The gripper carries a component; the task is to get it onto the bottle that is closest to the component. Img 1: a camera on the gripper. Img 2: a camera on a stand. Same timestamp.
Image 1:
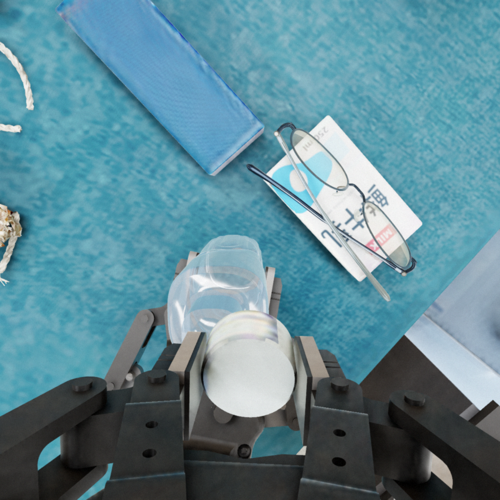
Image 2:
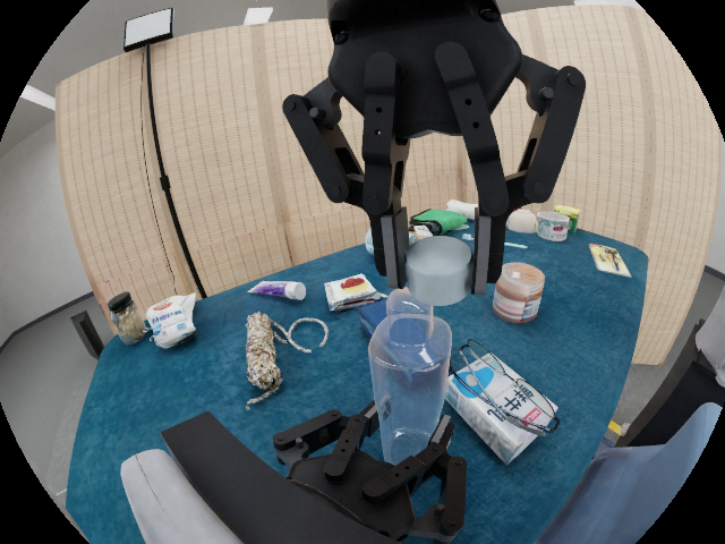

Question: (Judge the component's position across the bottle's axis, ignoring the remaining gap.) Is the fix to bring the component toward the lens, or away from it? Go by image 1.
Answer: Away from the lens, 2.7 mm.
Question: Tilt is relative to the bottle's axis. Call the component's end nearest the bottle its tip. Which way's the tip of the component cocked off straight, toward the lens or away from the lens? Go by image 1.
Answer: Toward
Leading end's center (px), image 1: [250, 349]
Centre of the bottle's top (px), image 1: [211, 339]
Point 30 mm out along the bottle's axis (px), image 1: [202, 372]
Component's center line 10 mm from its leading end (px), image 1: [249, 365]
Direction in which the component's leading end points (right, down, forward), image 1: [0.02, -0.35, 0.94]
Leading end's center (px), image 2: [439, 282]
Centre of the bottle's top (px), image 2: [409, 298]
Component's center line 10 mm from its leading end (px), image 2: [439, 266]
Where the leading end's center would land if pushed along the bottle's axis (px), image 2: [439, 300]
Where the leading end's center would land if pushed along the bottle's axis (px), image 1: [250, 338]
